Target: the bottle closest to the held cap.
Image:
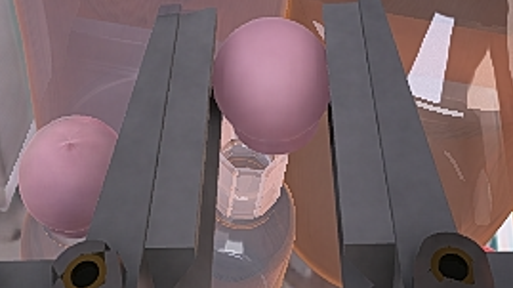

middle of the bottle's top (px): (250, 138)
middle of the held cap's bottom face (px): (275, 118)
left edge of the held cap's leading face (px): (232, 113)
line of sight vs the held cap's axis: 38 degrees
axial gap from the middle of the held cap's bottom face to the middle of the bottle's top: 8.6 mm
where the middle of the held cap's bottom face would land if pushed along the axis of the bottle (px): (271, 139)

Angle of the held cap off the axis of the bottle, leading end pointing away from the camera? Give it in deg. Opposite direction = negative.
-4

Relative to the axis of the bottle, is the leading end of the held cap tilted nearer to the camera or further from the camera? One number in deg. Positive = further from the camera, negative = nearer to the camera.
-4

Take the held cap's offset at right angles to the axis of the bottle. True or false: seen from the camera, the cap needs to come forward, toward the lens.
True

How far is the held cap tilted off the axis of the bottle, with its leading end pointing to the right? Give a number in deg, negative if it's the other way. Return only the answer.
10
